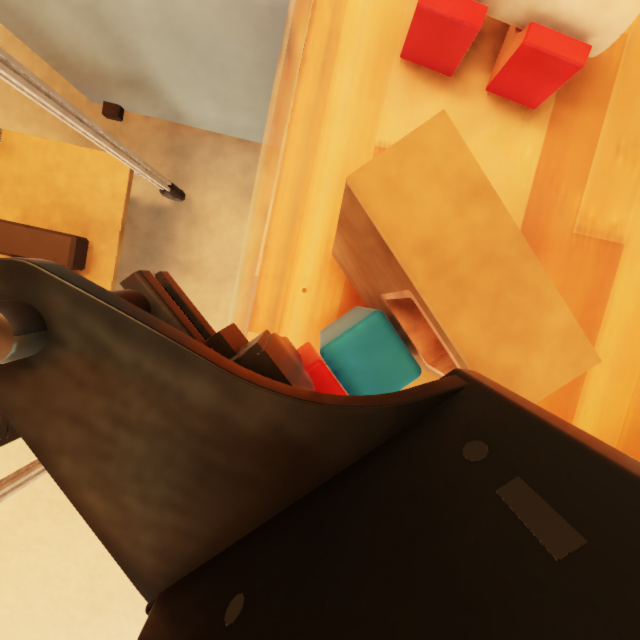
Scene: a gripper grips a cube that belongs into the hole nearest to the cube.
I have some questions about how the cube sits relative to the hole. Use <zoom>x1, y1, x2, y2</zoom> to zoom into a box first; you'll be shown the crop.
<zoom>280, 240, 560, 520</zoom>
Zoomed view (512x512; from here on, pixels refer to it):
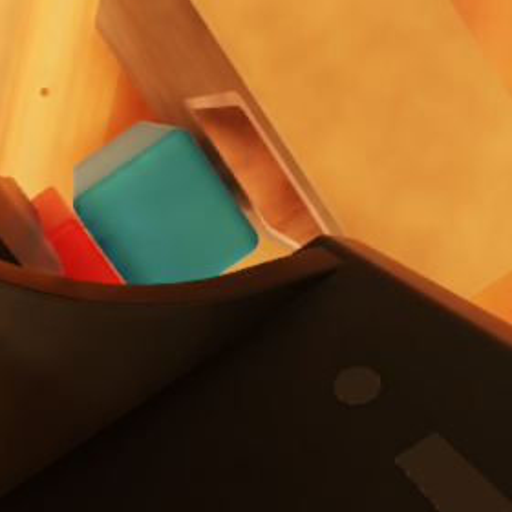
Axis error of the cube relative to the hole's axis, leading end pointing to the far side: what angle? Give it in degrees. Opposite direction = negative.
+5
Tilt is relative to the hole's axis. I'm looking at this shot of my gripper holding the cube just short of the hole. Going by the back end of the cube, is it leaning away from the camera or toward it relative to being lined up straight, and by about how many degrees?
Toward the camera, 5°
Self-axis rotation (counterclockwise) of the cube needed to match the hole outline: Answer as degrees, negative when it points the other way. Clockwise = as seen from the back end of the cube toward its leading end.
+7
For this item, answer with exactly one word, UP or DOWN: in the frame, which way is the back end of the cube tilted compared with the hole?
DOWN
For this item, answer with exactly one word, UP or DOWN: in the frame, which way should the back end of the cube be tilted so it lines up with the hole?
UP
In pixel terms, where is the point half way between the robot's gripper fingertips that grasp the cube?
(40, 291)
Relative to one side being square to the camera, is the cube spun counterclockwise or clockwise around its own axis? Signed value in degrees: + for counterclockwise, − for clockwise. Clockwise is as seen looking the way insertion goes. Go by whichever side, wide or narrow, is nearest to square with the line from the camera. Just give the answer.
-22
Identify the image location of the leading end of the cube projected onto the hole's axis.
(114, 271)
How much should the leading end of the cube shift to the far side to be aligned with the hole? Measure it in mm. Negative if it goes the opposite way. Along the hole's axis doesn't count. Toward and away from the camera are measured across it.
-0.1
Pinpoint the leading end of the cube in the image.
(107, 259)
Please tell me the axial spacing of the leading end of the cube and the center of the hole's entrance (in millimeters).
29.6
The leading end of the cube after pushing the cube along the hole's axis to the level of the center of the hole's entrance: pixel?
(248, 166)
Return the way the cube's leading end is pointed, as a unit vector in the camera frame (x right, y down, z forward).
[0.80, -0.59, 0.06]
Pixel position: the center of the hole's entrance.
(257, 177)
